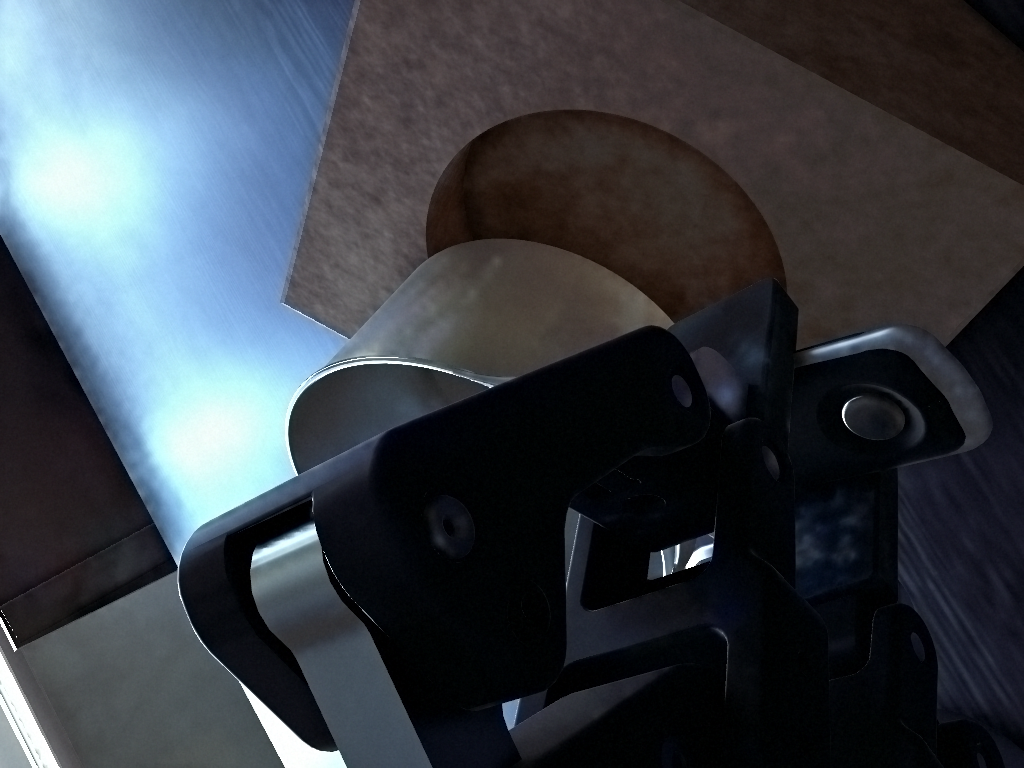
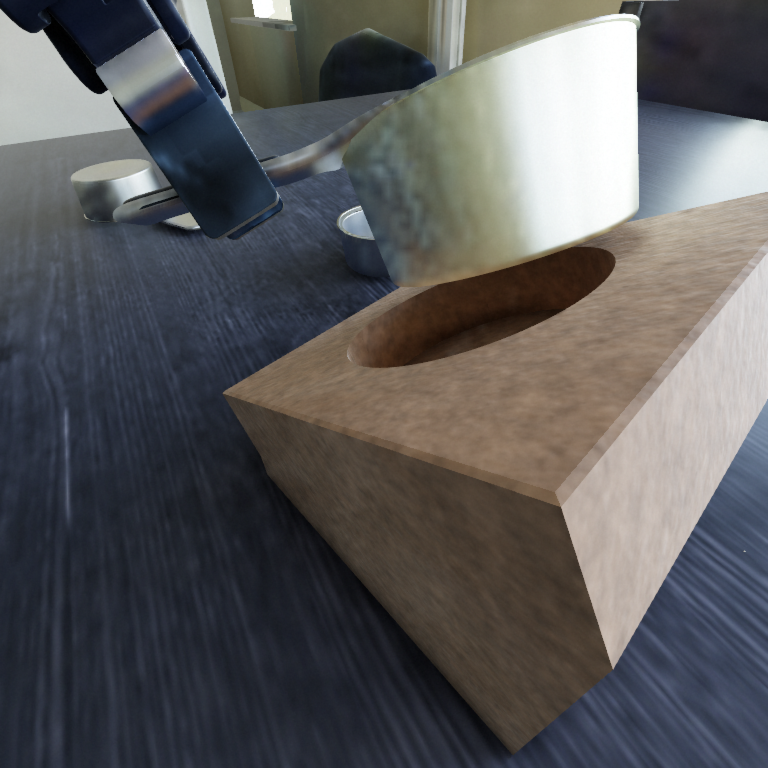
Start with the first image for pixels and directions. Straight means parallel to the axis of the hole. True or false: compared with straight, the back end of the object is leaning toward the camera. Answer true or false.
false
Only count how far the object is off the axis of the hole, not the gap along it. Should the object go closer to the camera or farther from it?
Closer
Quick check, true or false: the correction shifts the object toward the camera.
True
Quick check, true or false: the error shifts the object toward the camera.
False
